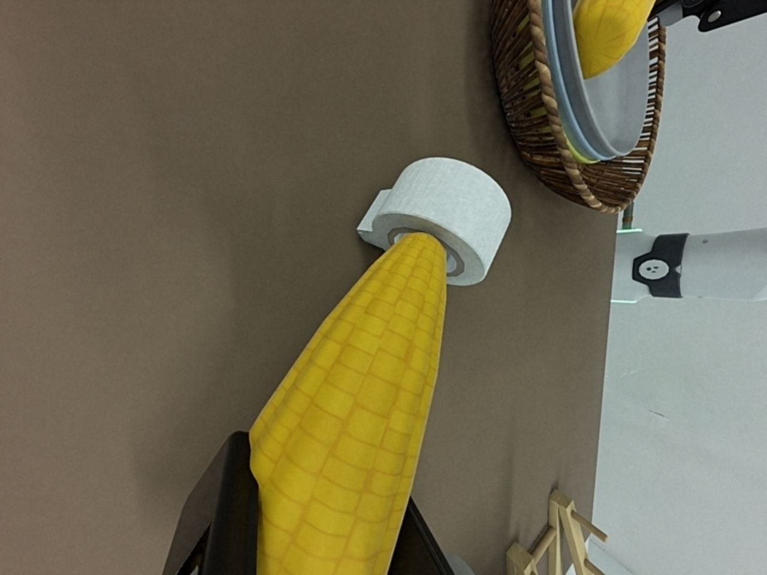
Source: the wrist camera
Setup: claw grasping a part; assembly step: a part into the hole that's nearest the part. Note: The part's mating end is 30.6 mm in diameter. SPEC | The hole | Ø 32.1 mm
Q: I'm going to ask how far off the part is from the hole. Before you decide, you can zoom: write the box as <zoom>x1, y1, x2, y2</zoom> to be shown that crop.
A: <zoom>180, 60, 640, 520</zoom>
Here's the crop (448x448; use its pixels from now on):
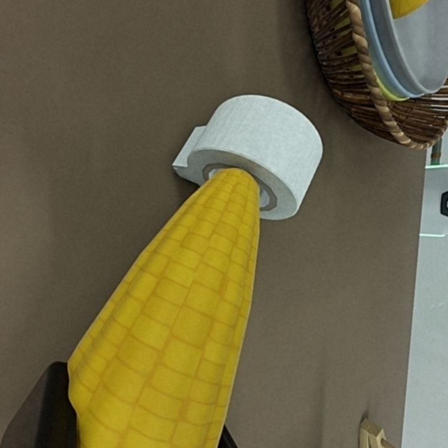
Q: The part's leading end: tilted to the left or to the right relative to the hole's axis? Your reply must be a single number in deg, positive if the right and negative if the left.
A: -4.0
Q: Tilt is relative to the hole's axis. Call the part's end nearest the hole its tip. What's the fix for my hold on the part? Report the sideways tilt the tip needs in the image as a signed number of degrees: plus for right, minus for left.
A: 4.0°
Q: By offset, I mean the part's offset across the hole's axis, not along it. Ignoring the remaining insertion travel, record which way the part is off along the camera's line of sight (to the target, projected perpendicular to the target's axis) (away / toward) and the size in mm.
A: Toward, 17.8 mm
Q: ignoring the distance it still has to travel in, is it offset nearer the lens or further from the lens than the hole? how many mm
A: nearer the lens, 17.8 mm
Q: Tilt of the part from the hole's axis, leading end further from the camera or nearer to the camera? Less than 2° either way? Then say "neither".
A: Further
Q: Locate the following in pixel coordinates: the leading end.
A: (239, 176)
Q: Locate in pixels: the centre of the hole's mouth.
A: (237, 189)
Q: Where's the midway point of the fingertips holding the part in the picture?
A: (123, 396)
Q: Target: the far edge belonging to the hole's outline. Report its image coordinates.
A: (231, 200)
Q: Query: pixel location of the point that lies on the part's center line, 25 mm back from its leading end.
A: (216, 230)
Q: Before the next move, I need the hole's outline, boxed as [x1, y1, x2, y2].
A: [208, 168, 269, 207]
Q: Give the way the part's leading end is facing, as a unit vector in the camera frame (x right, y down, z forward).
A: [0.41, -0.86, 0.31]
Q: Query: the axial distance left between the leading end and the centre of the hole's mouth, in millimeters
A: 2.6
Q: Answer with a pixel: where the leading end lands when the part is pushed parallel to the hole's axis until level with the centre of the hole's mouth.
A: (242, 171)
